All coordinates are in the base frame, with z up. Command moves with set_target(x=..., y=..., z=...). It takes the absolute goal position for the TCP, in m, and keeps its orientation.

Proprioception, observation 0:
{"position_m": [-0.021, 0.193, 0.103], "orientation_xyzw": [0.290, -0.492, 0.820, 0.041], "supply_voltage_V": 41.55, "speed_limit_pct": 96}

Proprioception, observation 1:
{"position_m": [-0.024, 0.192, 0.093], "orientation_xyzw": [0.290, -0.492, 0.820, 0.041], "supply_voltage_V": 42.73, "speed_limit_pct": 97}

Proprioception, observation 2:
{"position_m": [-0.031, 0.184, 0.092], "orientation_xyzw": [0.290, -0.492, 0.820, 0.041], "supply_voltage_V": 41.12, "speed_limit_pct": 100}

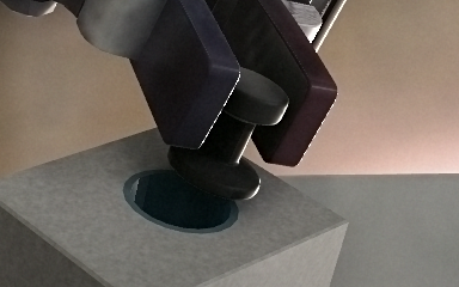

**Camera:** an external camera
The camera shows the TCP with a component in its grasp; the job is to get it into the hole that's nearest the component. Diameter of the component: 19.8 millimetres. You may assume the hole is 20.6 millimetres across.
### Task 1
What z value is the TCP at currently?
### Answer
0.092 m
